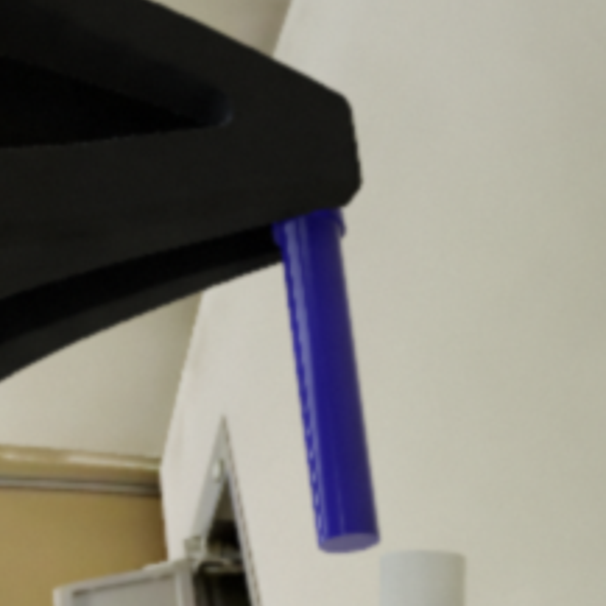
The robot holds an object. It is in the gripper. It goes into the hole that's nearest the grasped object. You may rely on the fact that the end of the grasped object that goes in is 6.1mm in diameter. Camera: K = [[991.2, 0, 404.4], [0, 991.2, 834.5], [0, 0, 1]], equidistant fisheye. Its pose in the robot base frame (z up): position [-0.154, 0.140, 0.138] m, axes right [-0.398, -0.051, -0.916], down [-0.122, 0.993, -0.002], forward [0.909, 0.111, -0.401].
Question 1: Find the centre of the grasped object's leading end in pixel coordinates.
(349, 543)

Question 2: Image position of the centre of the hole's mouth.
(423, 557)

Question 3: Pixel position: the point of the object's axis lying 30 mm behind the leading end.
(315, 280)

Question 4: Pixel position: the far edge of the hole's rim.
(421, 562)

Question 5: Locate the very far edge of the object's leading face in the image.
(351, 552)

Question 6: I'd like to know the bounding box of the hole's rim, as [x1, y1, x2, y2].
[387, 551, 459, 562]

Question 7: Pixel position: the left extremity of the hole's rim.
(387, 556)

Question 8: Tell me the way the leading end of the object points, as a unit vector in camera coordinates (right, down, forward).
[0.13, 0.99, 0.00]

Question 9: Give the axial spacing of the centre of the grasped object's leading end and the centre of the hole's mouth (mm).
1.2 mm

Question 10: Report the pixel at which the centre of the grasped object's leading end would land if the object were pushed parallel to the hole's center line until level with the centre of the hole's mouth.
(349, 556)

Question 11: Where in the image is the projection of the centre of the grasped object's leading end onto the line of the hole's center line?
(423, 544)

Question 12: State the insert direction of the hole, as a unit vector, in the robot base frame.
[0.00, 1.00, -0.03]

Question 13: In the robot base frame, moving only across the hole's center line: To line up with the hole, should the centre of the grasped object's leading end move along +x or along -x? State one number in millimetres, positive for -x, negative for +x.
2.9

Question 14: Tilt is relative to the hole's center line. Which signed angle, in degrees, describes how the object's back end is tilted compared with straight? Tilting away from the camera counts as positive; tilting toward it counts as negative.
+7°

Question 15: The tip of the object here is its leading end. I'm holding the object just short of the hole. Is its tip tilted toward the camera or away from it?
Toward the camera.

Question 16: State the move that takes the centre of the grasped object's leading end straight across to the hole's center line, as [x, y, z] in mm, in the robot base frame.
[-2.9, -0.2, -6.4]

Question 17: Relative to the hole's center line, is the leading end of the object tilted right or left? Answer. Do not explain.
Right

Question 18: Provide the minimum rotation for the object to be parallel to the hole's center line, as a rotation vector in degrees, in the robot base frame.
[5, 0, -10]
